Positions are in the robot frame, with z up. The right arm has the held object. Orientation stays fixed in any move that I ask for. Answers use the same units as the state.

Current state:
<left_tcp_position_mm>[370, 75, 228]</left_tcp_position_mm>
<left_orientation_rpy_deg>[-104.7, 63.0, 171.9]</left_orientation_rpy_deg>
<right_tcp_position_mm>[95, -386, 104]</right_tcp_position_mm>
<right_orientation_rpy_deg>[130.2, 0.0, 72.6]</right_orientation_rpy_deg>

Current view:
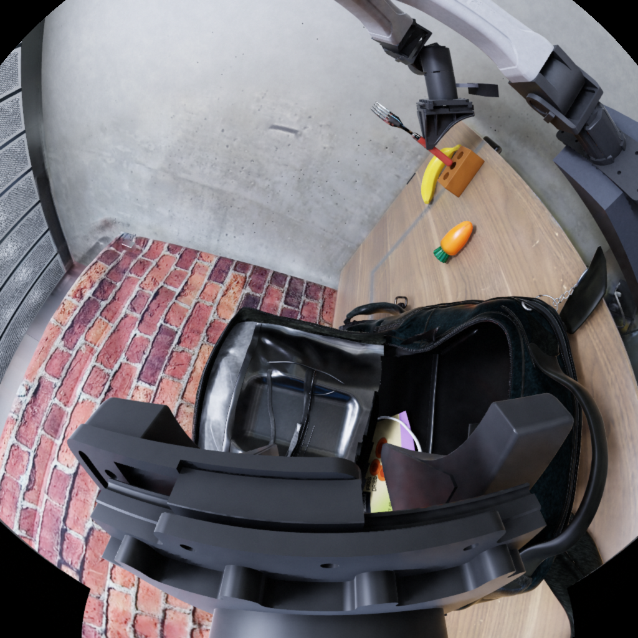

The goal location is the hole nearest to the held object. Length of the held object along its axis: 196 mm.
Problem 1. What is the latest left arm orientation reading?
[-104.7, 63.0, 171.9]
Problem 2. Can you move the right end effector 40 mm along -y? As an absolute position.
[95, -426, 104]
